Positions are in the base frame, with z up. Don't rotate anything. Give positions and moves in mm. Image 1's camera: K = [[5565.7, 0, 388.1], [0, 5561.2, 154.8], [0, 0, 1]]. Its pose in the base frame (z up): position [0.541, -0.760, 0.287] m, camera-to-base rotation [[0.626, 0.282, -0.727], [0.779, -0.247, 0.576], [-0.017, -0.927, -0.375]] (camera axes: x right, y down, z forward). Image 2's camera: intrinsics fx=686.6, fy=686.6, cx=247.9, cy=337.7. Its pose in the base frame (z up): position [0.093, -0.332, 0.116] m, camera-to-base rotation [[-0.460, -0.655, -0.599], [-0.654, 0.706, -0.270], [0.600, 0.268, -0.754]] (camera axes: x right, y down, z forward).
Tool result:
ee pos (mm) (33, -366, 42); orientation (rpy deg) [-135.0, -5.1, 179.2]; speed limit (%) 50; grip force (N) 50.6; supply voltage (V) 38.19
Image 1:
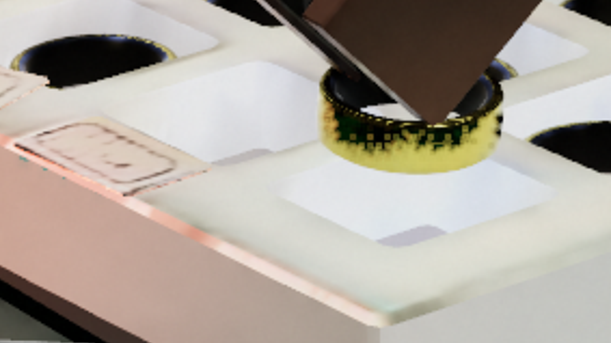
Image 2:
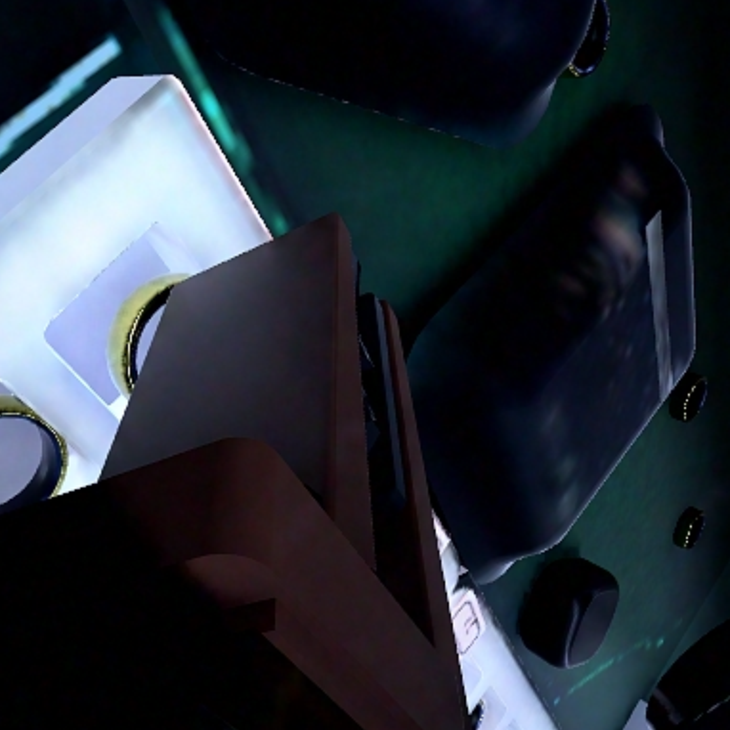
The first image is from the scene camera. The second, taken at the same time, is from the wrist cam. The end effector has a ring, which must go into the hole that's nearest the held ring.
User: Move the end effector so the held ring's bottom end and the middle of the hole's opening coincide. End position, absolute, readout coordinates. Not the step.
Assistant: (33, -366, 35)
